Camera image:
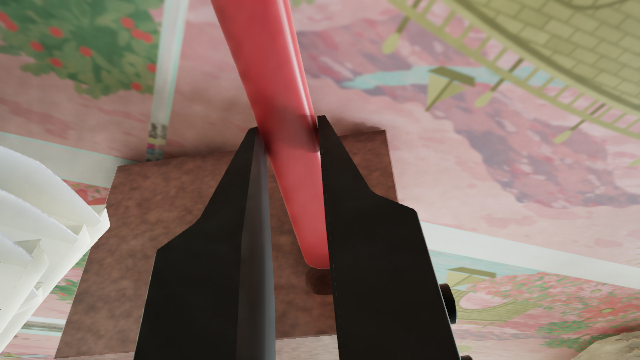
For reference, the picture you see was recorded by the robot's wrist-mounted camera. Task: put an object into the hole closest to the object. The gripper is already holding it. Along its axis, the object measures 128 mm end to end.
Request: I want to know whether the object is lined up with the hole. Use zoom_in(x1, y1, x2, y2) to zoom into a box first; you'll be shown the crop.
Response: zoom_in(240, 160, 410, 330)
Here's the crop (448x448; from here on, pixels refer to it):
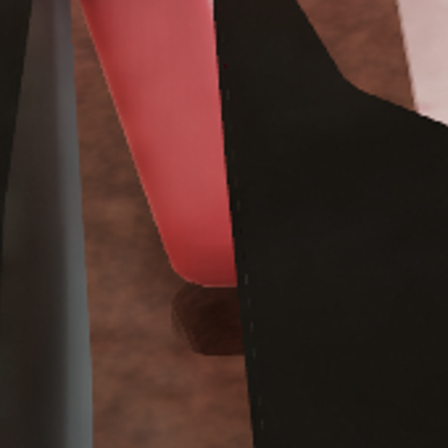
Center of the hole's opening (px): [250, 309]
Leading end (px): [236, 277]
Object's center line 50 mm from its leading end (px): [162, 30]
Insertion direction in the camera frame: [0.16, 0.59, 0.79]
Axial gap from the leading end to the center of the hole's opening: 1.5 mm
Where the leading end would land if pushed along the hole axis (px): [238, 283]
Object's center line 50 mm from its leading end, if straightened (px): [155, 32]

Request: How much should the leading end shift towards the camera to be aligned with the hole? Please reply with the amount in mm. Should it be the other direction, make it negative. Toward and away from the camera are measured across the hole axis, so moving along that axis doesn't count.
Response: 3.9

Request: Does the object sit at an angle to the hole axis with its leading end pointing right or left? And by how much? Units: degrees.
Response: Left, 1°
